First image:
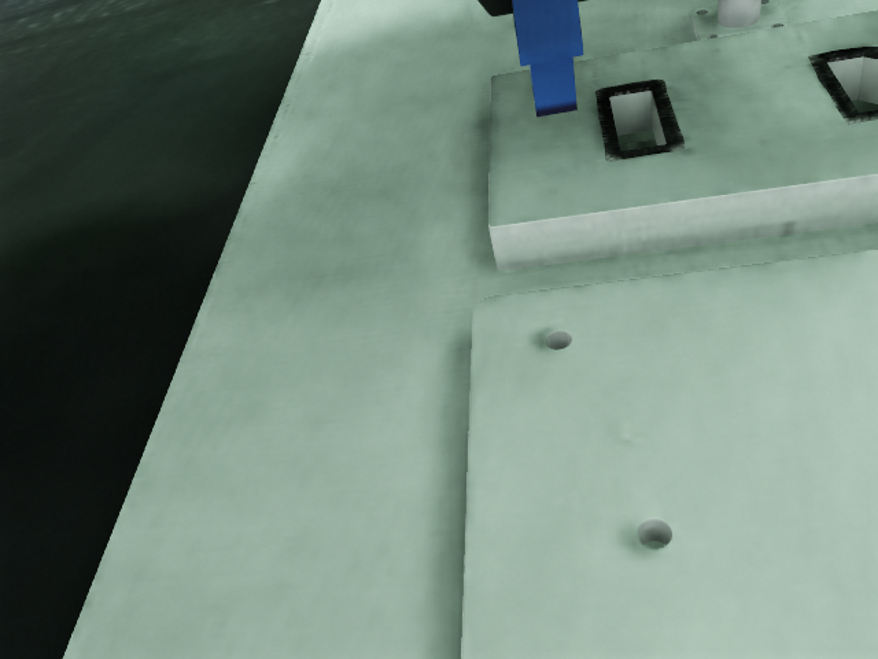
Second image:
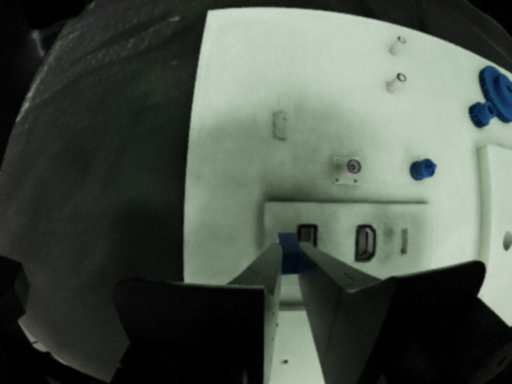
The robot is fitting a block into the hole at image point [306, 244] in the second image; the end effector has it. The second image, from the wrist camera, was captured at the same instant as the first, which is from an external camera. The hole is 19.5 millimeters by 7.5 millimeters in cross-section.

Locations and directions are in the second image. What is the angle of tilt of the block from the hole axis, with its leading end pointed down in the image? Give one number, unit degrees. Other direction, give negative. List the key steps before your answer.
Leading end at (285, 247)
20 mm back along its center line: (288, 259)
If it were straight, that would be at (288, 254)
The difference has a component of 4.7 px down in the image
At about 2.17 px/mm, that's 4.7 / 2.17 = 2.2 mm
Its rear end leans asin(2.2 / 20) = 6° that way, so its leading end points up in the image
Final answer: -6

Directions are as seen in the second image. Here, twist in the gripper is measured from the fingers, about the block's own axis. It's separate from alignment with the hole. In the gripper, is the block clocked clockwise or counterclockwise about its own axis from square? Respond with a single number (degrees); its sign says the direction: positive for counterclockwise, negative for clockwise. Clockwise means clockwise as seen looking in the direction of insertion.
1
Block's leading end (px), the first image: (550, 80)
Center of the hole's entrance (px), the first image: (636, 117)
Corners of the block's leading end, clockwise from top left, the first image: (526, 54), (563, 47), (577, 110), (536, 117)
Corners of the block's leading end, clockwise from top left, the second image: (279, 231), (290, 230), (290, 263), (279, 264)
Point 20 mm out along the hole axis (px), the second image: (313, 250)
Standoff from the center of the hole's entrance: 9.3 mm
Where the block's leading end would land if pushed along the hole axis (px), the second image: (283, 245)
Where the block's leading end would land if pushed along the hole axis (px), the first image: (556, 130)
